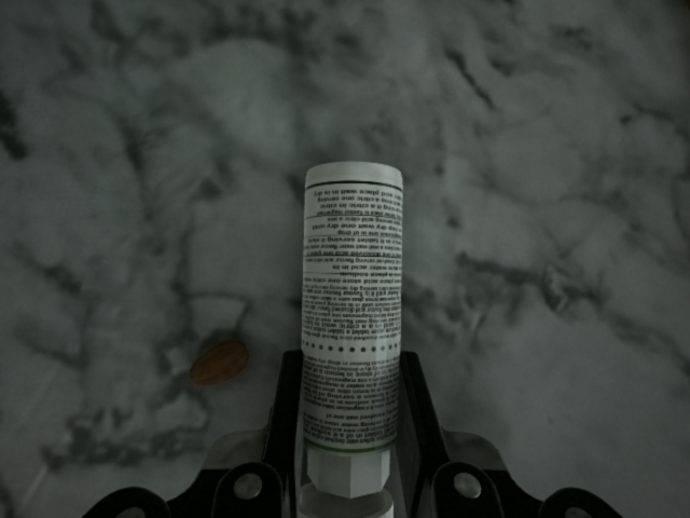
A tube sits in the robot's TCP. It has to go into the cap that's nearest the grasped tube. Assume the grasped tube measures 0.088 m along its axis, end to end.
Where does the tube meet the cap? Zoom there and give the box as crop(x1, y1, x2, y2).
crop(150, 138, 530, 518)
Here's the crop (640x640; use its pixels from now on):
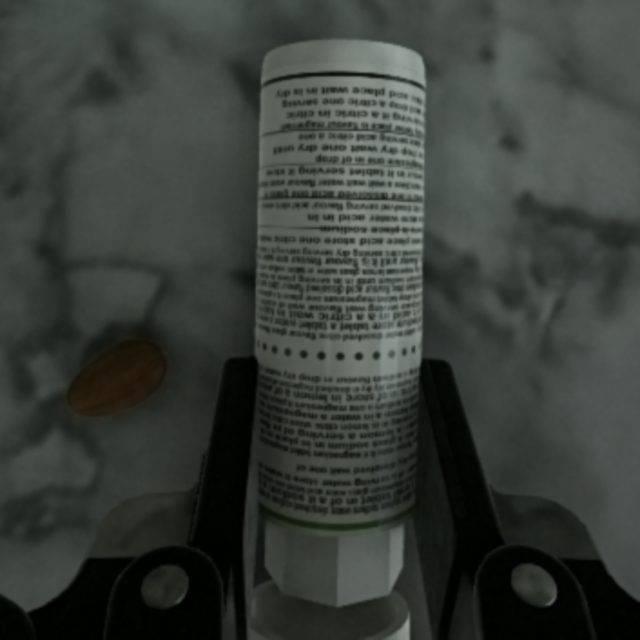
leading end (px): (333, 566)
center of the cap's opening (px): (324, 605)
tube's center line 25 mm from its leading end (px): (336, 420)
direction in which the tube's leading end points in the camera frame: [-0.02, 1.00, -0.03]
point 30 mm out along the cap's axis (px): (327, 421)
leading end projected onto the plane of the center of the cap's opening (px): (333, 604)
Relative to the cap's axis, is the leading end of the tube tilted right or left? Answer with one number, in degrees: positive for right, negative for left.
-0.3
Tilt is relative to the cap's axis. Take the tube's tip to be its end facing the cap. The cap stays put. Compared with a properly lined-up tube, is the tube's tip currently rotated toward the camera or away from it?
The tip is rotated 7.4° away from the camera.
